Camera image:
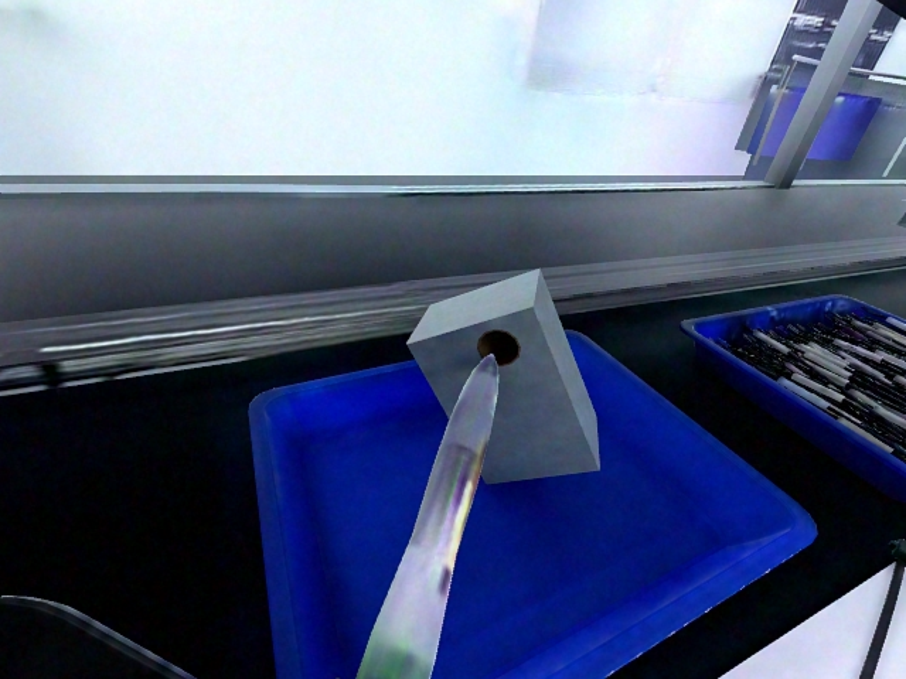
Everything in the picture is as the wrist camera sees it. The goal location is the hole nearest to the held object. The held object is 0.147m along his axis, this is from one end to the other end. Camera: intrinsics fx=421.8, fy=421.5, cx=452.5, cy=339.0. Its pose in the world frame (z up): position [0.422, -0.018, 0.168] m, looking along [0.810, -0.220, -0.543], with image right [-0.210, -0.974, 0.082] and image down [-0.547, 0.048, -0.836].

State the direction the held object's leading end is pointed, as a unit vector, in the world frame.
[0.90, -0.44, -0.02]
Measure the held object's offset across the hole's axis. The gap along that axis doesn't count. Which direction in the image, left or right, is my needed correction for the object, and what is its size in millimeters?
Right, 1.9 mm
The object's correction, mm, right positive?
1.9 mm
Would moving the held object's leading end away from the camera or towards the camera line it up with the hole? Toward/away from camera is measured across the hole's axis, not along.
Towards
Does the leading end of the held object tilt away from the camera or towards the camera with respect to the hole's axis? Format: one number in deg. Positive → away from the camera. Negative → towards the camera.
1
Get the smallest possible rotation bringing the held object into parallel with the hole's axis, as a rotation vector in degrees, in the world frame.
[-1, -1, 0]
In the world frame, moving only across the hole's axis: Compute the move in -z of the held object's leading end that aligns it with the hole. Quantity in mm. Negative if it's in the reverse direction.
-2.4
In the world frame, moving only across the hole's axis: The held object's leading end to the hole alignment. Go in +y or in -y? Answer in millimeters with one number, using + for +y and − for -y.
-2.0
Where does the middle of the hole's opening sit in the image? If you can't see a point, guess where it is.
[498, 348]
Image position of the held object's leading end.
[491, 355]
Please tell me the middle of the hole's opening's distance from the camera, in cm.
17.9 cm
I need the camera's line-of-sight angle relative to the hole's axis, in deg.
33 degrees
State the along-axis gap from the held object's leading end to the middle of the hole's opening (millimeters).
3.1 mm
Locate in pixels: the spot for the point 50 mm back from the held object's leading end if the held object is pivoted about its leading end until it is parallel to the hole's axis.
[466, 440]
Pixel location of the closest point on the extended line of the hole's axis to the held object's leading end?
[497, 352]
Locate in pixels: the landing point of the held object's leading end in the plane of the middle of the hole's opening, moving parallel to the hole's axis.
[492, 351]
